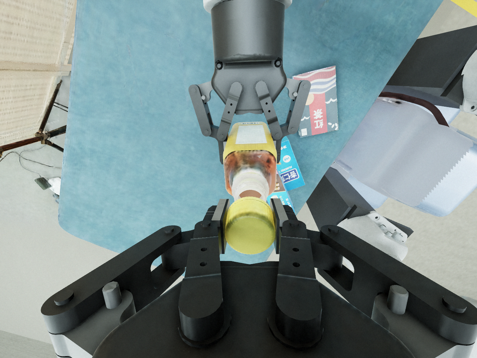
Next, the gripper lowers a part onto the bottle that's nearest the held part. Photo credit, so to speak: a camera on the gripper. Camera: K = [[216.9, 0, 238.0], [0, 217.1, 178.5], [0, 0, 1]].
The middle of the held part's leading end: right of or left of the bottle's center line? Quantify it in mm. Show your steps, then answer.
Leading end at [249, 215], bottle at [250, 201]
Gap along the axis ≈ 28.8 mm
Pushed straight on, it lands at [249, 195]
Its miss has a component of 0.4 px left
Scale that way ≈ 1.24 px/mm
Offset = 0.4 / 1.24 = 0.3 mm
=> Left, 0.3 mm
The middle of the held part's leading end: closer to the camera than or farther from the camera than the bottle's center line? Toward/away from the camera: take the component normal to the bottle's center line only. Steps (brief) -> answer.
Leading end at [249, 215], bottle at [250, 201]
Gap along the axis ≈ 28.8 mm
Pushed straight on, it lands at [249, 195]
Its miss has a component of 6.5 px closer to the camera
Scale that way ≈ 1.08 px/mm
Offset = 6.5 / 1.08 = 6.0 mm
=> Closer
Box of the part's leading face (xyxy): [227, 195, 272, 233]
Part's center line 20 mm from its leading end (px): [249, 234]
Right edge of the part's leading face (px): [272, 215]
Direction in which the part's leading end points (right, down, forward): [0.04, -0.42, 0.90]
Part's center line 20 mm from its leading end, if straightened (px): [249, 234]
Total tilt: 0°
